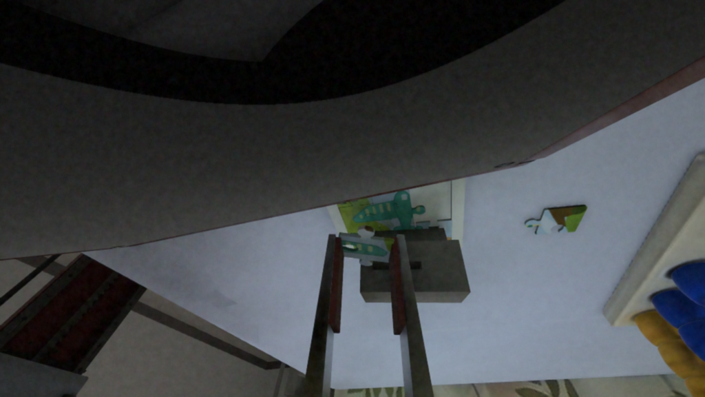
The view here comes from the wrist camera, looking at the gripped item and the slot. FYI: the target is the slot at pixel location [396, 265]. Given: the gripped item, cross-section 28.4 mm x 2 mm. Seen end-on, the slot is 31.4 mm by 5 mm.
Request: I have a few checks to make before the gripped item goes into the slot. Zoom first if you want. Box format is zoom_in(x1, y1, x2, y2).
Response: zoom_in(310, 140, 490, 320)
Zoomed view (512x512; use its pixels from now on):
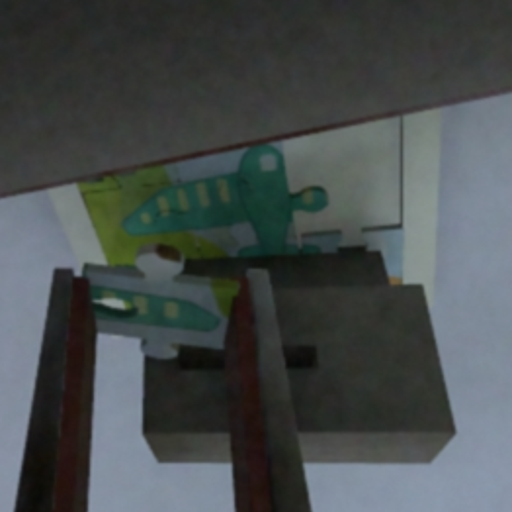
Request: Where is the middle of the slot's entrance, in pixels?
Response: (244, 358)
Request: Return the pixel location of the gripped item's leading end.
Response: (159, 354)
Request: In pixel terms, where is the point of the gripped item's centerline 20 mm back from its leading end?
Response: (159, 318)
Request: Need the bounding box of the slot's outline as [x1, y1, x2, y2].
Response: [174, 345, 318, 370]
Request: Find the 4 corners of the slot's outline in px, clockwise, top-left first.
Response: (174, 348), (315, 345), (318, 367), (174, 370)
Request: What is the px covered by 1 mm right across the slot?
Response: 4.5
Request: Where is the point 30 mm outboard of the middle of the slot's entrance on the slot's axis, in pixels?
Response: (241, 303)
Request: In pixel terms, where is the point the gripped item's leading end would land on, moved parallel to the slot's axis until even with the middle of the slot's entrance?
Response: (160, 357)
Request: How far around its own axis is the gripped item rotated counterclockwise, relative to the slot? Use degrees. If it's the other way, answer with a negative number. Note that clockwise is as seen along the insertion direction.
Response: -6
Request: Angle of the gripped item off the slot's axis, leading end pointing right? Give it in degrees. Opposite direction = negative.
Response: -7
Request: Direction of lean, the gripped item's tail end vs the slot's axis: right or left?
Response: right
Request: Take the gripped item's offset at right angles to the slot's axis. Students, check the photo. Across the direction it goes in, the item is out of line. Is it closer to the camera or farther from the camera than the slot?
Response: Farther
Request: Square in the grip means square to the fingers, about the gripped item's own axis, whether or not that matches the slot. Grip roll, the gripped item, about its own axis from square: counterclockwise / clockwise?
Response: clockwise
